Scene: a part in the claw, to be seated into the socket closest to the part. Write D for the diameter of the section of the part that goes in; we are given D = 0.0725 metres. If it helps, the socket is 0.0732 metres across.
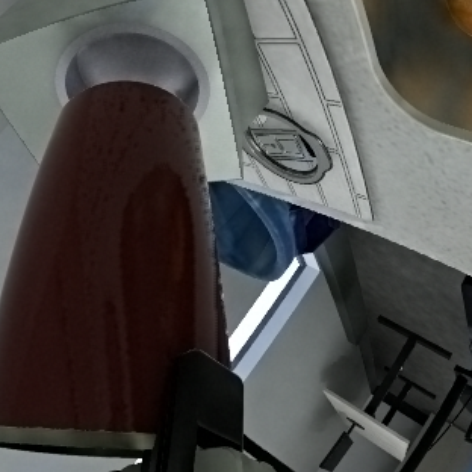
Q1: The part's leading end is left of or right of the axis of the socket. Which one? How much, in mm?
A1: 4.0 mm right
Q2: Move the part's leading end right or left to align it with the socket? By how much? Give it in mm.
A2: 4.0 mm left
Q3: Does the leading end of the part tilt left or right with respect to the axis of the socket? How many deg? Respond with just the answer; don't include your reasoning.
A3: 5° left
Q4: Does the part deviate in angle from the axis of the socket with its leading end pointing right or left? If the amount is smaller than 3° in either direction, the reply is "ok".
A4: Left
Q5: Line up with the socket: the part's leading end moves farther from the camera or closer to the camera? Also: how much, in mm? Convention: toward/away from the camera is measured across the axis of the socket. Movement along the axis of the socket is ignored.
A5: 0.2 mm closer
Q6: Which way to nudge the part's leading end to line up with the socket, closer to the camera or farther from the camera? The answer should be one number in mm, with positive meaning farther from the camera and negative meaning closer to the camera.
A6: -0.2
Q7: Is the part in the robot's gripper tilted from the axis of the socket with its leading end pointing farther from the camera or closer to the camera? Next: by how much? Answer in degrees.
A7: 0°
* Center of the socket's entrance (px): x=130, y=90
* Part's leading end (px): x=127, y=135
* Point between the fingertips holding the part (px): x=200, y=370
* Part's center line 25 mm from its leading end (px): x=123, y=173
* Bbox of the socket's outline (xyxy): [65, 32, 198, 139]
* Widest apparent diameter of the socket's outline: 135 px
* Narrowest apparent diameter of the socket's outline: 105 px
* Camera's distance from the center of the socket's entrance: 22.8 cm
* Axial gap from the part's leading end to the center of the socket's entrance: 36.7 mm
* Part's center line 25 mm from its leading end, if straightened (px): x=118, y=172
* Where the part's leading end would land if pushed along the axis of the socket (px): x=138, y=92
